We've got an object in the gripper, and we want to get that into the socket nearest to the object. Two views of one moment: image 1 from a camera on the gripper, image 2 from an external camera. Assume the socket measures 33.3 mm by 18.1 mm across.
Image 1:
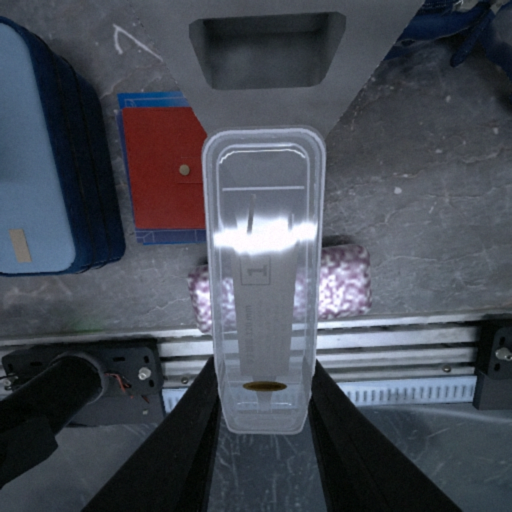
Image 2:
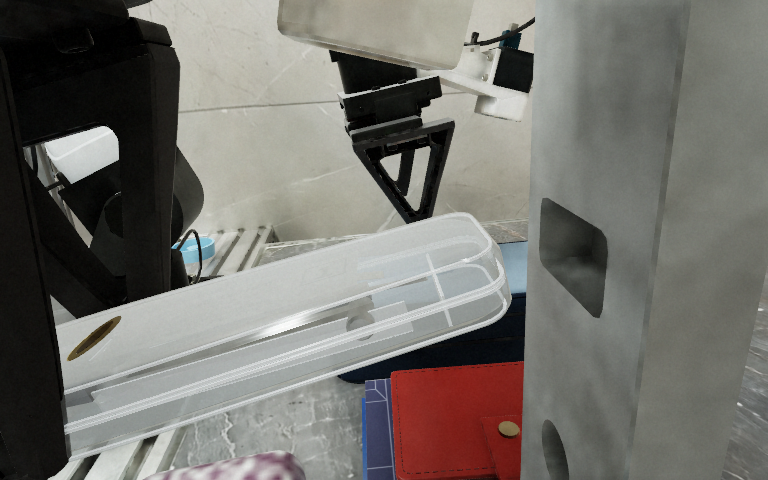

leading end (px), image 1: [262, 132]
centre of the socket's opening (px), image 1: [265, 59]
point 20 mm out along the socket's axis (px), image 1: [265, 148]
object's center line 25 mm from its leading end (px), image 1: [263, 226]
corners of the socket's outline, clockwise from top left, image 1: [182, 19], [353, 10], [321, 86], [209, 90]
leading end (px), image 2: [493, 254]
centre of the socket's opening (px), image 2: [567, 250]
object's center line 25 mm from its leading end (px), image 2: [385, 286]
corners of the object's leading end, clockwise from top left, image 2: [471, 207], [503, 243], [519, 312], [485, 263]
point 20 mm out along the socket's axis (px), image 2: [477, 258]
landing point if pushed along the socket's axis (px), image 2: [565, 249]
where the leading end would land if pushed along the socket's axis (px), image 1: [262, 59]

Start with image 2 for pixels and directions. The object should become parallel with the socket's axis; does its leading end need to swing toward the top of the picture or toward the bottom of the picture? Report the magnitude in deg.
down, 12°

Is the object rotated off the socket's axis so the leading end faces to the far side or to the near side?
near side

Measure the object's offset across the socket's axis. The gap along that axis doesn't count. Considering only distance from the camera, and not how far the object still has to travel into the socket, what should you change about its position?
Move it closer to the camera

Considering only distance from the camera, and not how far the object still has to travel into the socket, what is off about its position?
It is too far from the camera

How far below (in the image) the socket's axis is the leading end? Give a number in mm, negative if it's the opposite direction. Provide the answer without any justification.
0

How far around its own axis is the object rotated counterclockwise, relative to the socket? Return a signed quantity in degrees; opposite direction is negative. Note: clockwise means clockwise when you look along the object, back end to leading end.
0

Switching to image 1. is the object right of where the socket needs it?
no

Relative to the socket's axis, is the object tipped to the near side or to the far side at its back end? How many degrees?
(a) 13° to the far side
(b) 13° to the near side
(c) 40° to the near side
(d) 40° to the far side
a
